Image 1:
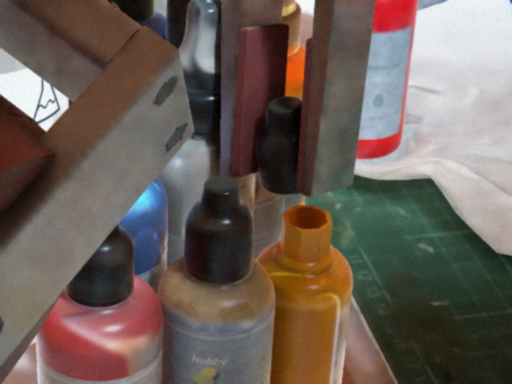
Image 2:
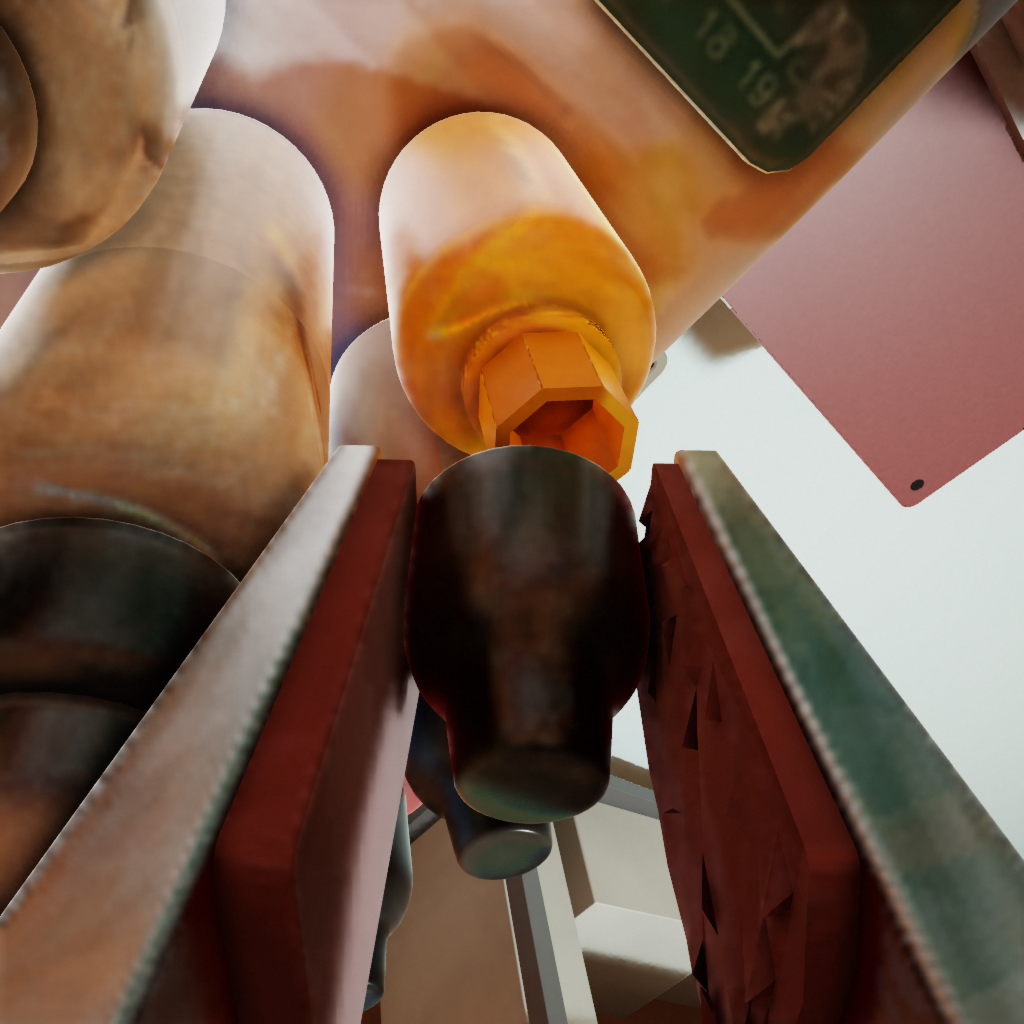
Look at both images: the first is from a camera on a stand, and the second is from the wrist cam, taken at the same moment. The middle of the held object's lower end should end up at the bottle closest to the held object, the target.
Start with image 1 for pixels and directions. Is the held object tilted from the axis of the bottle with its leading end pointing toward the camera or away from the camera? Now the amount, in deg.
toward, 2.6°
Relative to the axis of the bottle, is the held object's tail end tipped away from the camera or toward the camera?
away
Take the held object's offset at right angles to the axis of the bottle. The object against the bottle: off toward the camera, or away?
away
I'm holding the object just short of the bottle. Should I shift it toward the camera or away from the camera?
I should shift it toward the camera.
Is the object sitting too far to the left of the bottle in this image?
Yes
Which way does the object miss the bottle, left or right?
left
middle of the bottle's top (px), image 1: (307, 218)
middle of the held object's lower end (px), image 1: (292, 179)
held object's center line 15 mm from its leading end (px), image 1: (287, 133)
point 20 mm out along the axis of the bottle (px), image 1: (312, 160)
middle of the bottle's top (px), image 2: (565, 450)
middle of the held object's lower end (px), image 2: (524, 530)
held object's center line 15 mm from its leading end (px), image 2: (525, 668)
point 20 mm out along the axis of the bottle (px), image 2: (618, 592)
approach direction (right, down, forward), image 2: [-0.16, -0.62, 0.76]
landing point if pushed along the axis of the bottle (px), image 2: (503, 456)
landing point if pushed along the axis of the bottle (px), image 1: (290, 211)
